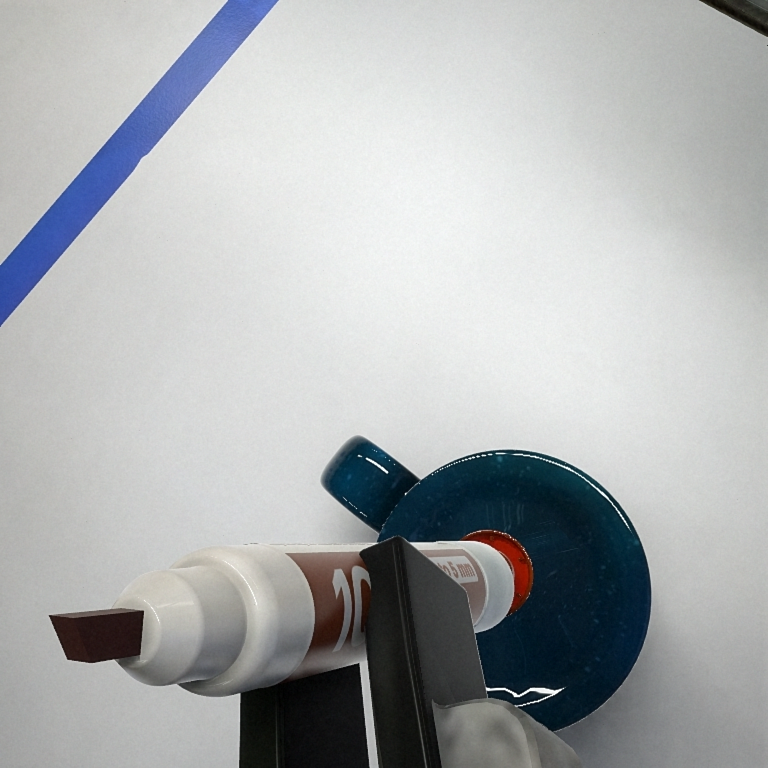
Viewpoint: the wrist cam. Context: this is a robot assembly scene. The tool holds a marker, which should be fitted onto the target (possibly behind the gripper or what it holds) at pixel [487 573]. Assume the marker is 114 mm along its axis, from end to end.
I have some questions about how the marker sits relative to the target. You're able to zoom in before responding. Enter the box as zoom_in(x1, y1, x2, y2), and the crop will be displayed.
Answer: zoom_in(420, 510, 550, 640)
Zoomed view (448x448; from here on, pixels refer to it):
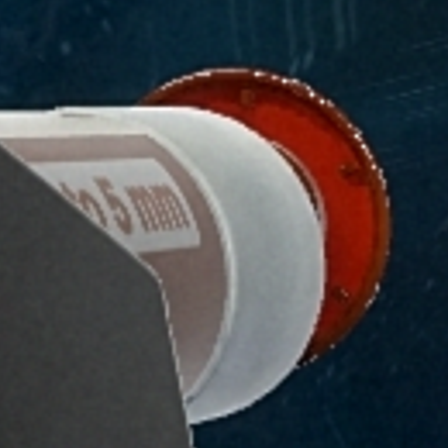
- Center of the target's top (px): (231, 219)
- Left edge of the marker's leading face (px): (37, 260)
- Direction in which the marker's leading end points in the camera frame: [0.42, 0.15, 0.89]

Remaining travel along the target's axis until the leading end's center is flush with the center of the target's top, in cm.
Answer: Unclear from nearly end-on: about 0 to 0.8 cm. A look from the side would settle it.
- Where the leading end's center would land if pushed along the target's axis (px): (184, 263)

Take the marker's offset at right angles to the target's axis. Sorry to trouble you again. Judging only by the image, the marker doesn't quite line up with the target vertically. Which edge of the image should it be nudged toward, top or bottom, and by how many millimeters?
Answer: Top, 3 mm

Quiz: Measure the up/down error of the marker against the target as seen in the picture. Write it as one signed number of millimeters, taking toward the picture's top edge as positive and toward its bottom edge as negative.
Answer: -3 mm

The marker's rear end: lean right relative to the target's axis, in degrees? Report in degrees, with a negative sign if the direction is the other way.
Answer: -16

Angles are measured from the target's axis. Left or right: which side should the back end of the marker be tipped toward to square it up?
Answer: Right

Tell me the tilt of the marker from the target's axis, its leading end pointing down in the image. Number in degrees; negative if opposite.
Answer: -3

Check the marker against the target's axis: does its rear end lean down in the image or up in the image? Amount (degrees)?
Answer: Down, 3°
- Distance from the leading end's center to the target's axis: 0.4 cm
